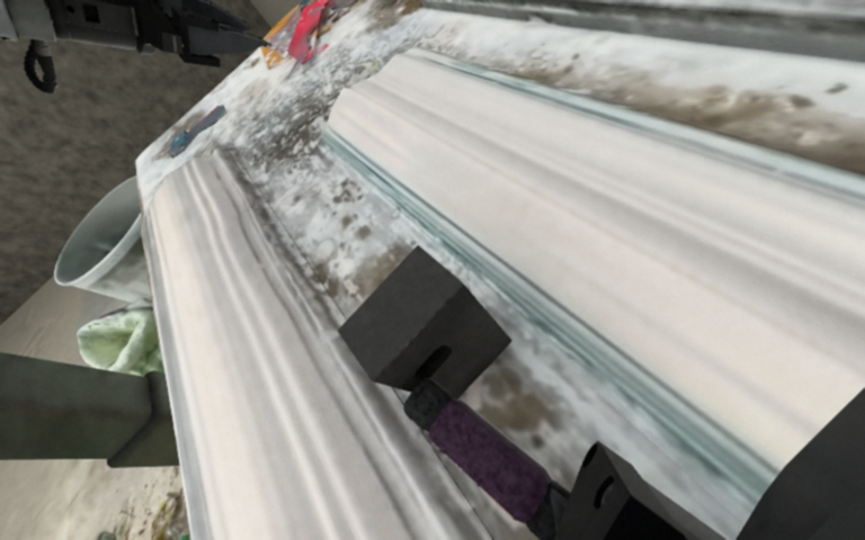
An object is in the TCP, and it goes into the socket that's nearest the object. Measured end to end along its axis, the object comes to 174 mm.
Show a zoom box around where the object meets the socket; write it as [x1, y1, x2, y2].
[320, 240, 620, 540]
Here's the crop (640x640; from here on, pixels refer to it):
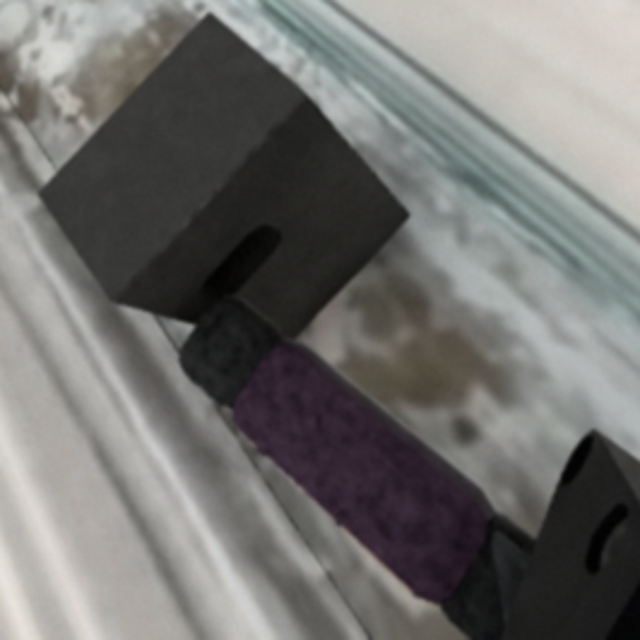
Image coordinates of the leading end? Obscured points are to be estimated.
x=200, y=324
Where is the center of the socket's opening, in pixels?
x=241, y=265
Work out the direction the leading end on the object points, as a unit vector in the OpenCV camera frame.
[-0.76, -0.49, 0.44]
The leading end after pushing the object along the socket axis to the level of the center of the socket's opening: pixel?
x=194, y=315
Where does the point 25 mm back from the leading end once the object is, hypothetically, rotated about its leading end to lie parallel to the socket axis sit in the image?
x=279, y=426
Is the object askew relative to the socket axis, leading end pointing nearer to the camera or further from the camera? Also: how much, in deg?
8° nearer
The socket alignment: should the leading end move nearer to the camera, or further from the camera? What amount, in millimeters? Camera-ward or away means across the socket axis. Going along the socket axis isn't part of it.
3.0 mm nearer
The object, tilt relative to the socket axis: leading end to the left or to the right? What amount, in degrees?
10° left
